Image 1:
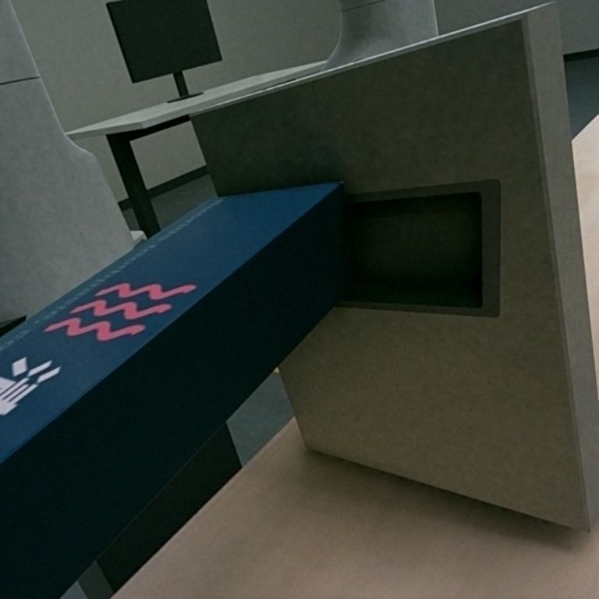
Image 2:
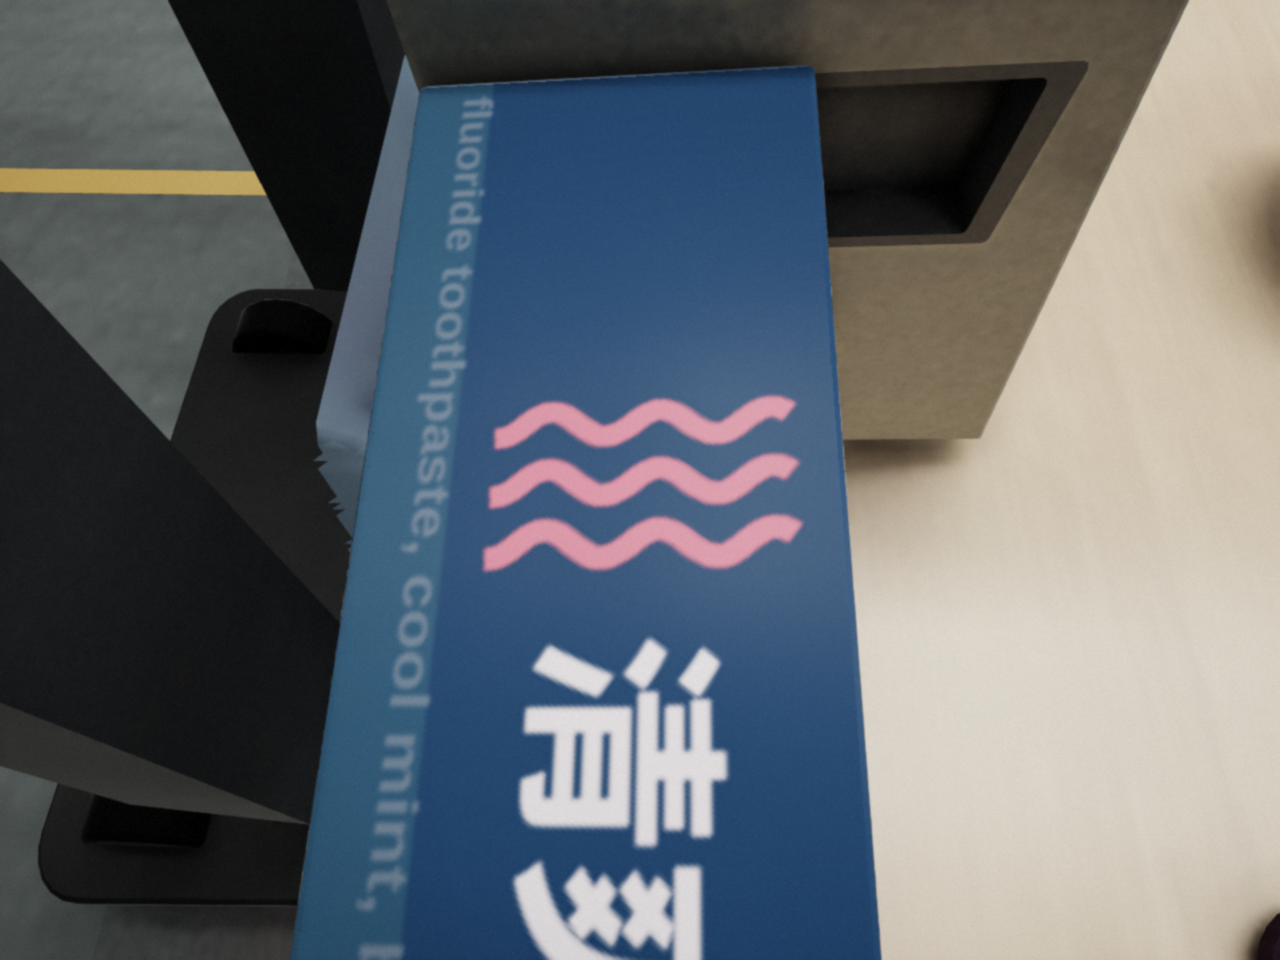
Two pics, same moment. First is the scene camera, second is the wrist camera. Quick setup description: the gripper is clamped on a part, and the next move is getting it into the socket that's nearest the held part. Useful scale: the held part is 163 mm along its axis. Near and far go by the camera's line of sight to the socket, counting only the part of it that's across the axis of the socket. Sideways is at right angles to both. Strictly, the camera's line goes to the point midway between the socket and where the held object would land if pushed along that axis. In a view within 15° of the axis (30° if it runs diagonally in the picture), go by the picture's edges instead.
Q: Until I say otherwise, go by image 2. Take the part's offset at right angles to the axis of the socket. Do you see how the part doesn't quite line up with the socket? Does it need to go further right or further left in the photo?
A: It needs to go further right.
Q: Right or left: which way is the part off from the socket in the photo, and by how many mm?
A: Left, 31.3 mm
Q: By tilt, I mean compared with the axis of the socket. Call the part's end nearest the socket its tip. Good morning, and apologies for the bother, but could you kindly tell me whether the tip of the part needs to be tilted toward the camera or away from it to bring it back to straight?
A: Away
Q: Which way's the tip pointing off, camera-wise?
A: Toward the camera.
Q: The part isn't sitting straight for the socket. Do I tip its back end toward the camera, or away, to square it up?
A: Toward
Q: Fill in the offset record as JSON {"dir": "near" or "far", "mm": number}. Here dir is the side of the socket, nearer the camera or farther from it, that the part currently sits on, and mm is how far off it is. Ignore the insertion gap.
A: {"dir": "near", "mm": 7.2}
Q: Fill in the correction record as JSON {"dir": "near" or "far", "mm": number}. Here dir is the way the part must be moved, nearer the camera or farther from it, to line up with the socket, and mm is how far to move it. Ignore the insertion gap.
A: {"dir": "far", "mm": 7.2}
